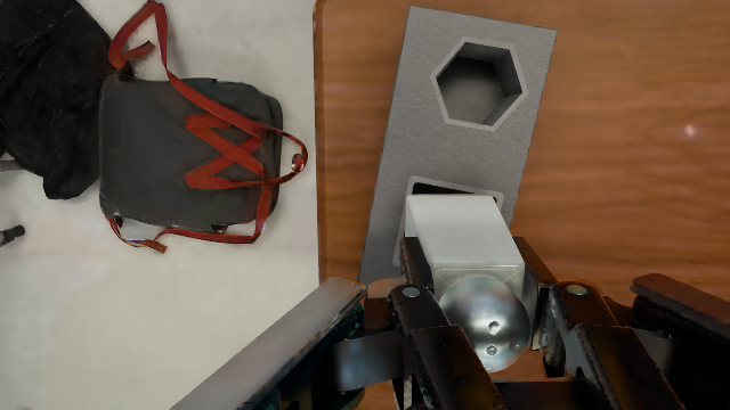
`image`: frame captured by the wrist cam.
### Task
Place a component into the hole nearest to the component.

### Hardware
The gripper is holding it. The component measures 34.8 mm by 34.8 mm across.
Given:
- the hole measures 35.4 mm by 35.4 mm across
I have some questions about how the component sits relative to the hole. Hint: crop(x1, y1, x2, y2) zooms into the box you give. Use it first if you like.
crop(280, 140, 550, 410)
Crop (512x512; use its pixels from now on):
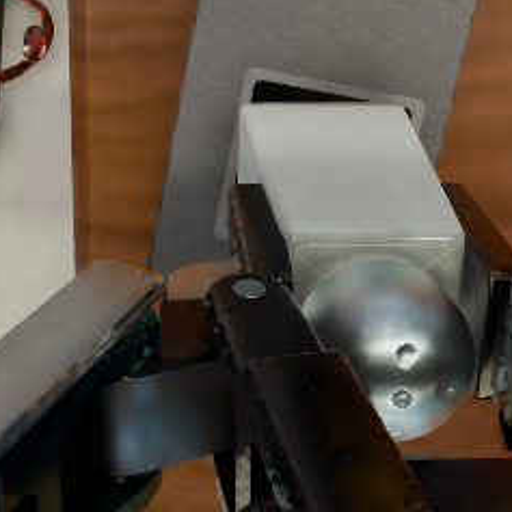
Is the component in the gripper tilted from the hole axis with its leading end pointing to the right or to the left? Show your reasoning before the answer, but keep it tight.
Leading end at (317, 176)
50 mm back along its center line: (361, 292)
If it were straight, that would be at (338, 242)
The difference has a component of 25.0 px to the right
At about 6.1 px/mm, that's 25.0 / 6.1 = 4.1 mm
Its tail end leans asin(4.1 / 50) = 5° that way, so its leading end points to the left
Final answer: left
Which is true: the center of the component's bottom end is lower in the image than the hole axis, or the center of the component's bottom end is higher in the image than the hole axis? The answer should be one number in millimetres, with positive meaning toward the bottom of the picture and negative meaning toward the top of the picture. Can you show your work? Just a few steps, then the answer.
Leading end at (317, 176), hole at (317, 170)
Gap along the axis ≈ 5.2 mm
Pushed straight in, it lands at (315, 171)
Its miss has a component of 0.9 px toward the bottom of the picture
Scale that way ≈ 4.34 px/mm
Offset = 0.9 / 4.34 = 0.2 mm
Final answer: 0.2
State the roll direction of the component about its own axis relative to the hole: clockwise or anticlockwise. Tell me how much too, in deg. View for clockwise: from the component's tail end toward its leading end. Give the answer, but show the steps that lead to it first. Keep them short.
Across its leading end, its midline runs from (237, 176) to (396, 176)
Matched to the hole, that would run from (239, 163) to (394, 189)
So it's rolled about 10° anticlockwise
Final answer: anticlockwise, 10°
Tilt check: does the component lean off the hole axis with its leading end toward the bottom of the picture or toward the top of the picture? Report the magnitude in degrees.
up, 10°
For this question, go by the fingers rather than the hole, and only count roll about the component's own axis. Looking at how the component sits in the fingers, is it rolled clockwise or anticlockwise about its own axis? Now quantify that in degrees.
clockwise, 1°
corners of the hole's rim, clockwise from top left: (255, 78), (413, 109), (378, 260), (225, 229)
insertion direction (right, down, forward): [0.10, -0.16, 0.98]
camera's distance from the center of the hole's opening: 20.7 cm
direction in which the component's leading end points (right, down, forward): [0.01, -0.33, 0.94]
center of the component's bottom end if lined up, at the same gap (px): (319, 175)
